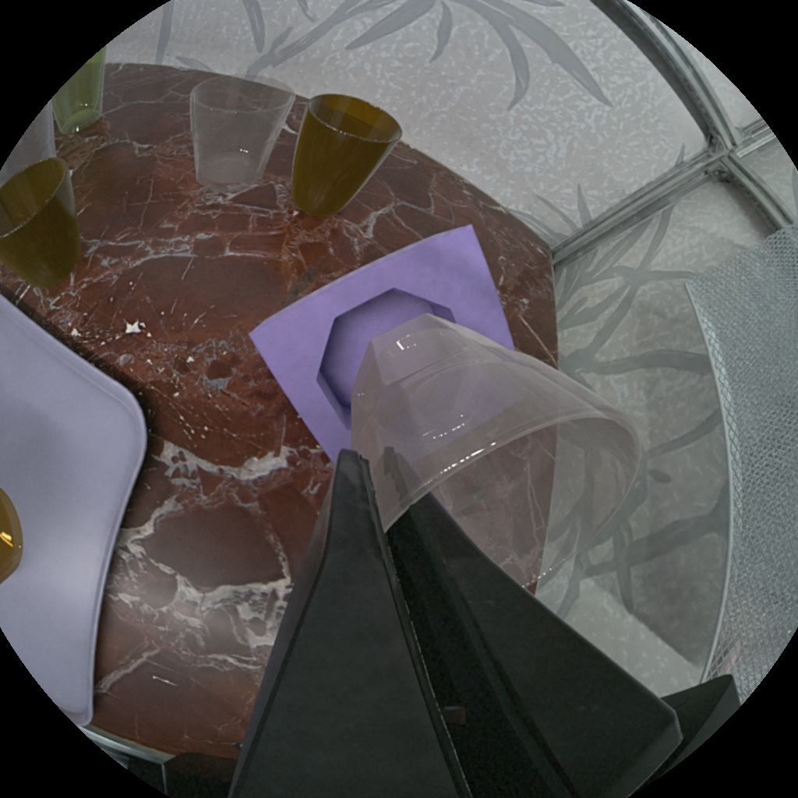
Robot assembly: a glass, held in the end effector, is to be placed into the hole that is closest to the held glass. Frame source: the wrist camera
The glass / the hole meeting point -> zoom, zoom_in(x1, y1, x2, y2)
zoom_in(190, 190, 570, 570)
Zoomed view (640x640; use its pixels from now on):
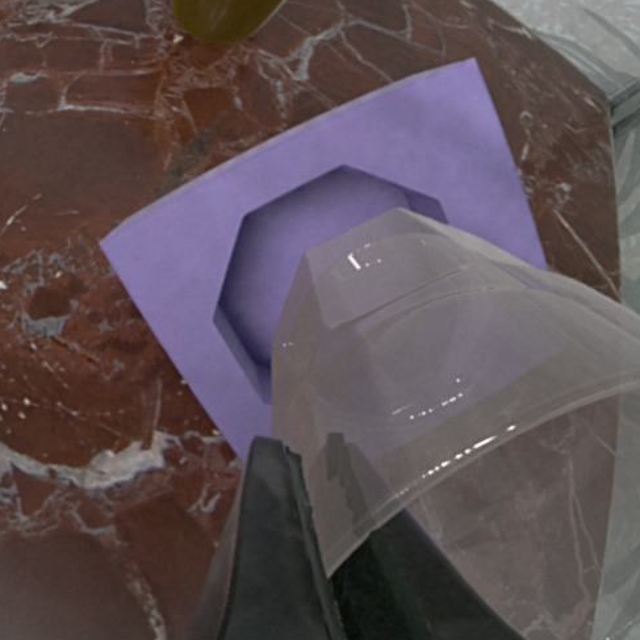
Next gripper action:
Swing the glass's rear end 9° toward the top of the picture, pivoting on its leading end. Move the glass 10.5 mm left and 4.9 mm toward the top of the picture. Then slide it straight in.
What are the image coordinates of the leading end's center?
[391, 322]
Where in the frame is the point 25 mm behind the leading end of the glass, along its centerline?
[422, 371]
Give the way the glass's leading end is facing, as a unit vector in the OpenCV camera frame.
[-0.23, -0.51, 0.83]
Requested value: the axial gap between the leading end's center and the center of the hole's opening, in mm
5.3
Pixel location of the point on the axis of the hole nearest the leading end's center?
[355, 308]
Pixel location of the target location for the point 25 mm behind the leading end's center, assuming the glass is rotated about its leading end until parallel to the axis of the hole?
[426, 355]
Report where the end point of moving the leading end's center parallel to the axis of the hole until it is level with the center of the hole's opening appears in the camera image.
[385, 316]
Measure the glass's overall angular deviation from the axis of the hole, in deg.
9
